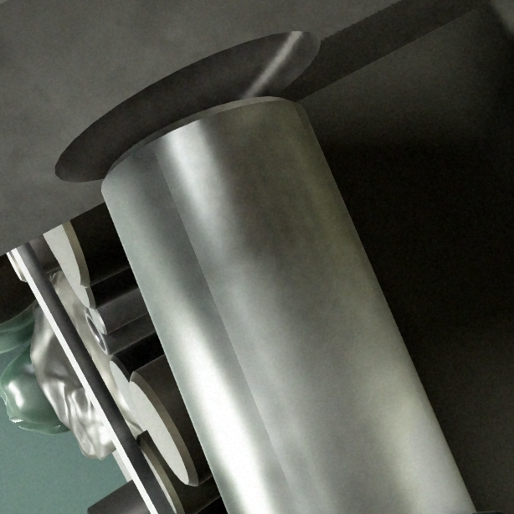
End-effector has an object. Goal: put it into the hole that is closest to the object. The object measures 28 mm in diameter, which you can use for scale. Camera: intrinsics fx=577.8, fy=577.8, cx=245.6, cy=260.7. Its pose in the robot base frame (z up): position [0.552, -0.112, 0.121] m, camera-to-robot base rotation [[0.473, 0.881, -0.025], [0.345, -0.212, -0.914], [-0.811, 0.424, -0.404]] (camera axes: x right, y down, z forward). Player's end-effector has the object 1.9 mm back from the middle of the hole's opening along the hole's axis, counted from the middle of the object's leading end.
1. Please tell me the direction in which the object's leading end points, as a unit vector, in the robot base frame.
[-0.99, -0.01, -0.12]

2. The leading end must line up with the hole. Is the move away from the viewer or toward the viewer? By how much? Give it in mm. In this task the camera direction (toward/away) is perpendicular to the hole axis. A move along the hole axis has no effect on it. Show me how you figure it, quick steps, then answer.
Leading end at [201, 147], hole at [190, 115]
Gap along the axis ≈ 1.9 mm
Pushed straight in, it lands at [194, 134]
Its miss has a component of 18.4 px away from the viewer
Scale that way ≈ 1.83 px/mm
Offset = 18.4 / 1.83 = 10.1 mm
Answer: toward, 10.1 mm

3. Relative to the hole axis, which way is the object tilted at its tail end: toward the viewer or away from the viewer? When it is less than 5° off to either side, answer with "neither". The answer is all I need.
toward

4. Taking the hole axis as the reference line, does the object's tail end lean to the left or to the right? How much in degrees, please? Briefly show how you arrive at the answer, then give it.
Leading end at [201, 147]
30 mm back along its center line: [289, 362]
If it were straight, that would be at [304, 351]
The difference has a component of 17.9 px to the left
At about 7.72 px/mm, that's 17.9 / 7.72 = 2.3 mm
Its tail end leans asin(2.3 / 30) = 4° that way, so its leading end points to the right
Answer: left, 4°

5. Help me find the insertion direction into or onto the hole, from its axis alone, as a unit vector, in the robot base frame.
[-1.00, 0.06, 0.00]

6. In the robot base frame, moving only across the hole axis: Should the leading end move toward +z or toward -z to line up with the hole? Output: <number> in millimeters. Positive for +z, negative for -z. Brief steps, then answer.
Move to the right ≈ 0.6 mm, along [0.02, 0.43, -0.90]
Move away from the viewer ≈ -10.0 mm, along [-0.05, -0.90, -0.43]
z: 0.6 × -0.9 + -10.0 × -0.43 = 3.8 mm
Answer: +3.8

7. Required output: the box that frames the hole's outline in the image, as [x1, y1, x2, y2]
[55, 31, 320, 182]

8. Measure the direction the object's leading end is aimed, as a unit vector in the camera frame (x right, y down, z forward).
[-0.38, -0.92, 0.08]

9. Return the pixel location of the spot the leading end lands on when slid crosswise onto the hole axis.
[198, 130]

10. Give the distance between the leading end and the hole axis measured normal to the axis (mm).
10.0 mm
